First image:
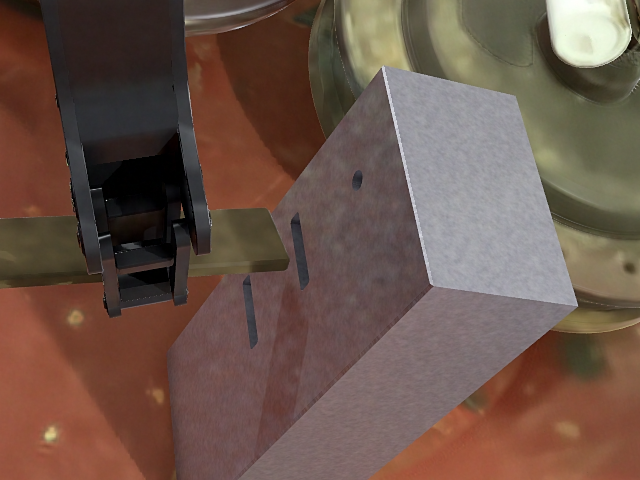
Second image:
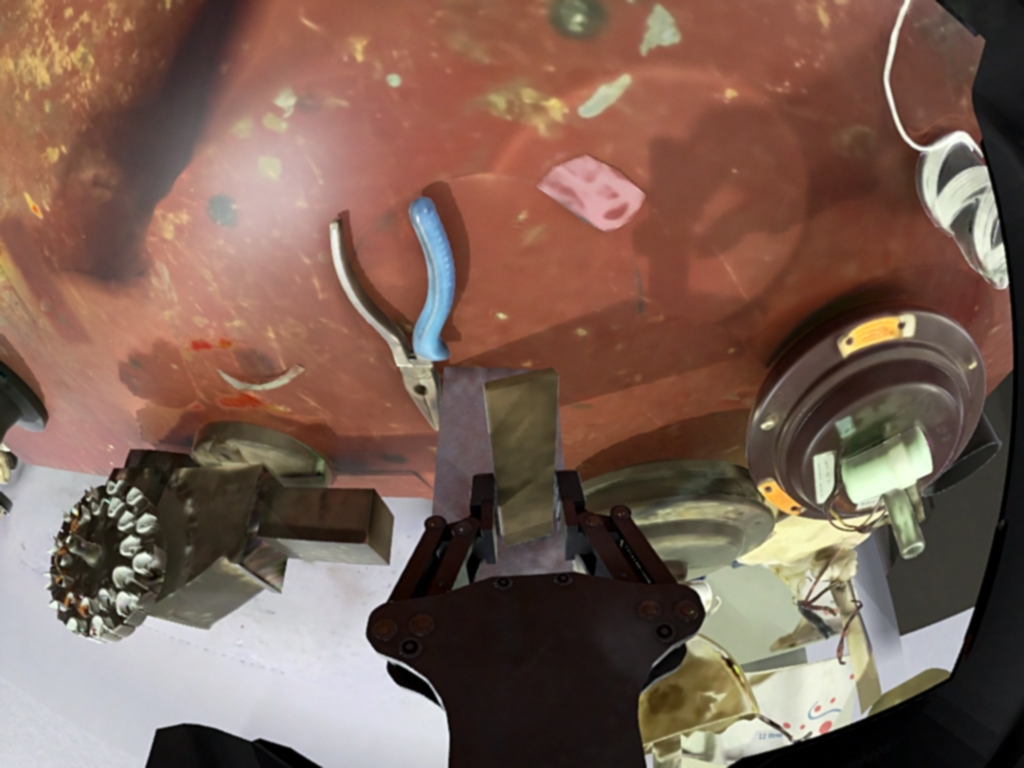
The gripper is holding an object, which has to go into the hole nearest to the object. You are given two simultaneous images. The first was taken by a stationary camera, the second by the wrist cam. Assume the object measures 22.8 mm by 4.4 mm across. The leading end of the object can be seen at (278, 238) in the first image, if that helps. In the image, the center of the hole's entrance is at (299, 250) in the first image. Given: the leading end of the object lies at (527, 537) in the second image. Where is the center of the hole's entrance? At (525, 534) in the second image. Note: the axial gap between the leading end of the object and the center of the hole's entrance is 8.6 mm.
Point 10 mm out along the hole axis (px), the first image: (267, 246)
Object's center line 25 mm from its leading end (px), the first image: (191, 242)
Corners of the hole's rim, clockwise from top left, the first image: (298, 210), (309, 282), (301, 292), (290, 221)
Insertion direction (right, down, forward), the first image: [0.88, 0.13, 0.45]
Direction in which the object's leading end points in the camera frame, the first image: [0.93, -0.05, 0.37]
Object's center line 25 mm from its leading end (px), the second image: (526, 508)
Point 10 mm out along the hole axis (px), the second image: (527, 527)
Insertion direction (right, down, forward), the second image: [-0.07, 0.62, 0.78]
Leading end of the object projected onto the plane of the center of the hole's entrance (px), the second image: (525, 543)
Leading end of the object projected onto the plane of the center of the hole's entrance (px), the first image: (306, 242)

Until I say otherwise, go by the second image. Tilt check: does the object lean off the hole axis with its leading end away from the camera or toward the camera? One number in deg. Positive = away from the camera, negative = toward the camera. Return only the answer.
-8

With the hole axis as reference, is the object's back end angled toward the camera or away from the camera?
Away

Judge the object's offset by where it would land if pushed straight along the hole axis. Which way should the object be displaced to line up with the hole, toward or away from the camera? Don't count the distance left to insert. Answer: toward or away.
away

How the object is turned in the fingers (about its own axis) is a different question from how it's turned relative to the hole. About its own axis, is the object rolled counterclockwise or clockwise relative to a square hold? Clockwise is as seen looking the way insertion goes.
Counterclockwise

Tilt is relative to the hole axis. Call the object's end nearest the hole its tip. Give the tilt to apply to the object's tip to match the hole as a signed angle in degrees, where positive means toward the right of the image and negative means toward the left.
-9°

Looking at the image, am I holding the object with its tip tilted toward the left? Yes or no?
No

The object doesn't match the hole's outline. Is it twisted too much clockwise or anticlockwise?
anticlockwise
